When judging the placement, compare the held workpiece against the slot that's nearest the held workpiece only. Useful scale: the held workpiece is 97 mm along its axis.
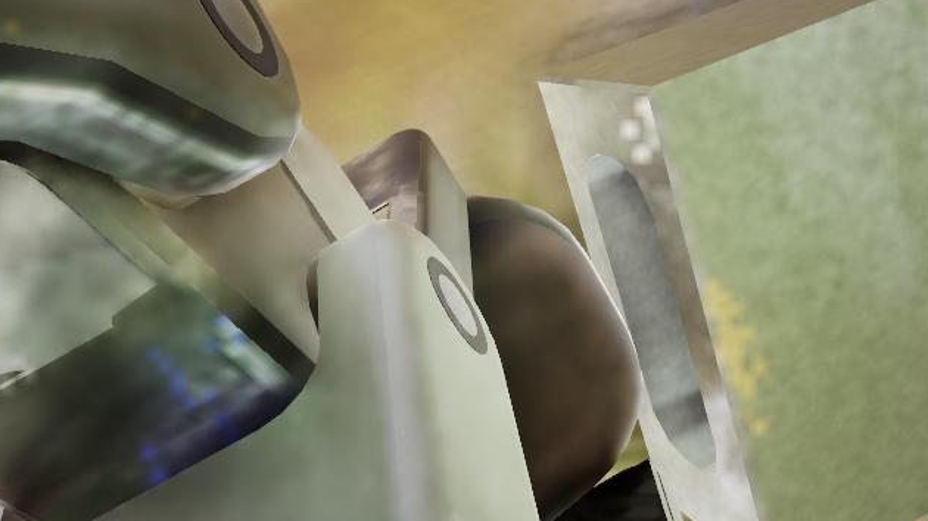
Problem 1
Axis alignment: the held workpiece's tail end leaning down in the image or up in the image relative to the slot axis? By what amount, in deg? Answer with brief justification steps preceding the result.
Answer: Leading end at (598, 282)
10 mm back along its center line: (527, 337)
If it were straight, that would be at (517, 318)
The difference has a component of 21.0 px down in the image
At about 9.38 px/mm, that's 21.0 / 9.38 = 2.2 mm
Its tail end leans asin(2.2 / 10) = 13° that way, so its leading end points up in the image
=> down, 13°

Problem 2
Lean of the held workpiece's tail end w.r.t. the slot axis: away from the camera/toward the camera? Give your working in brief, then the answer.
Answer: If it were straight, the held workpiece would be seen about 71° from end-on
It's seen about 74° from end-on
Its tail end leans 74 - 71 = 3° away from the camera, so its leading end points toward the camera
=> away

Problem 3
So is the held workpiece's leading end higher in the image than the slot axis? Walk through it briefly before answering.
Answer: Leading end at (598, 282), slot at (651, 319)
Gap along the axis ≈ 3.7 mm
Pushed straight in, it lands at (627, 269)
Its miss has a component of 55.3 px up in the image
Scale that way ≈ 9.12 px/mm
Offset = 55.3 / 9.12 = 6.1 mm
=> yes

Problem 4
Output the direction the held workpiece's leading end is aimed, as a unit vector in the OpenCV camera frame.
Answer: [0.78, -0.58, 0.25]
